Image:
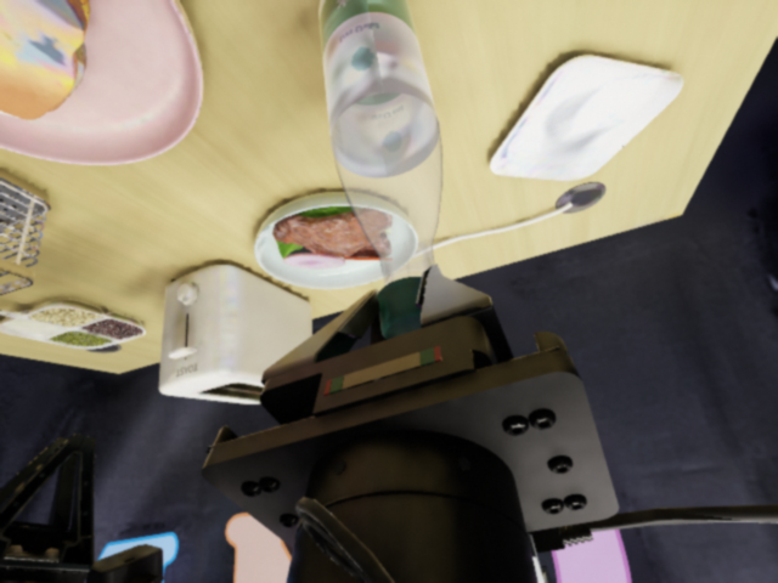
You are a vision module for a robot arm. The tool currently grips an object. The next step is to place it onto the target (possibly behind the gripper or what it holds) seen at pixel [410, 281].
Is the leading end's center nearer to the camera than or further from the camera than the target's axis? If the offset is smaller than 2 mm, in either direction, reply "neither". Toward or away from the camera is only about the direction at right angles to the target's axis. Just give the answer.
neither
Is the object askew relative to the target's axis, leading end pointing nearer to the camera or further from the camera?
further
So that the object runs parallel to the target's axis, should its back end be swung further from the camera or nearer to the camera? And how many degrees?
further, 11°
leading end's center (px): [410, 297]
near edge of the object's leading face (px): [406, 277]
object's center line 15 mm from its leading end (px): [414, 324]
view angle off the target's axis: 65°
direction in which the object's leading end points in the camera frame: [-0.10, -0.81, 0.58]
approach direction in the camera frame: [-0.13, -0.90, 0.41]
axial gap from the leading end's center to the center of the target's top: 8.4 mm
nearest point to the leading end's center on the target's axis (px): [413, 296]
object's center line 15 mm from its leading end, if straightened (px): [415, 327]
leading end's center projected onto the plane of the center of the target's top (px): [407, 281]
